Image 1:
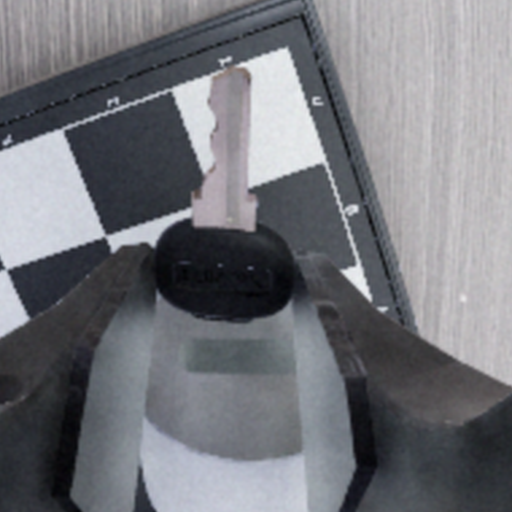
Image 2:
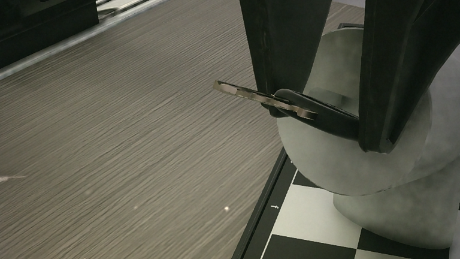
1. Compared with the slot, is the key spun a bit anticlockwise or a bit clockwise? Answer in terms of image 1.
clockwise

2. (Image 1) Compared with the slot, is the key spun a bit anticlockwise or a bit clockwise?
clockwise

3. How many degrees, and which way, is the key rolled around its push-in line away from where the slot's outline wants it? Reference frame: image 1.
5° clockwise.

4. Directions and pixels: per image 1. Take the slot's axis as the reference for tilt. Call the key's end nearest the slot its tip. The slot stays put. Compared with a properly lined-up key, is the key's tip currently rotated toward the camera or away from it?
The tip is rotated 9° away from the camera.

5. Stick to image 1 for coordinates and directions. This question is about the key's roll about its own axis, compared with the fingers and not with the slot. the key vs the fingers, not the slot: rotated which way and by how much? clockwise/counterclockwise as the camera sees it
clockwise, 5°

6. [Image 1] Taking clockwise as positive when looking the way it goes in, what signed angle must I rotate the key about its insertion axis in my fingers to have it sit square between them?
-5°

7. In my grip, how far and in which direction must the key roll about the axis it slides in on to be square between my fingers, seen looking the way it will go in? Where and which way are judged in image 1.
5° counterclockwise

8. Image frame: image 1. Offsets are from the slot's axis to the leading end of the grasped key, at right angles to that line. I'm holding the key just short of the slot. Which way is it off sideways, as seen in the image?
Left.

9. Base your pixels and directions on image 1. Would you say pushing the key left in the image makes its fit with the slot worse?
Yes
